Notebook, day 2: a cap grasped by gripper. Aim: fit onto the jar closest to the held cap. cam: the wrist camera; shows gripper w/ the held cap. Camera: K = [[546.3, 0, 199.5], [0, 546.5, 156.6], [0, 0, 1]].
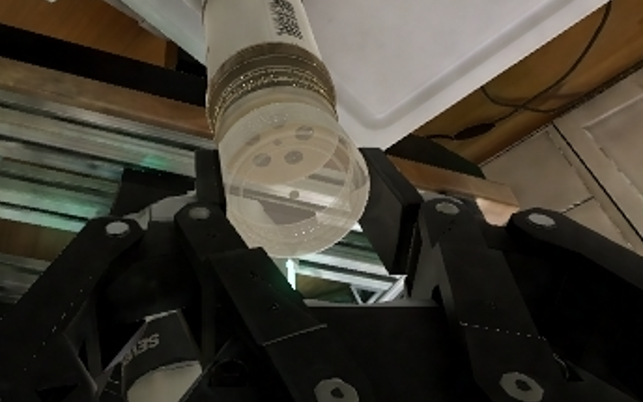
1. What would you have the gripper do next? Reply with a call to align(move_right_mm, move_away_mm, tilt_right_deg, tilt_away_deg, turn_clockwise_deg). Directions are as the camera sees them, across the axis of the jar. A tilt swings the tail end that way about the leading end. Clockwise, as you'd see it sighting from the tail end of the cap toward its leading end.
align(-0.1, -4.3, -5, 17, 0)
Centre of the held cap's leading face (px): (283,168)
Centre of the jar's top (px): (277,142)
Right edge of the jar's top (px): (340,130)
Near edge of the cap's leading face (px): (268,104)
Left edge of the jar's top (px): (217,155)
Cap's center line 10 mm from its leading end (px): (289,182)
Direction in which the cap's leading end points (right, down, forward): [-0.04, -0.42, 0.91]
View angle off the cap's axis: 28 deg
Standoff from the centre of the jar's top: 7.4 mm
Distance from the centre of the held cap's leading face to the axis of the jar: 4.3 mm
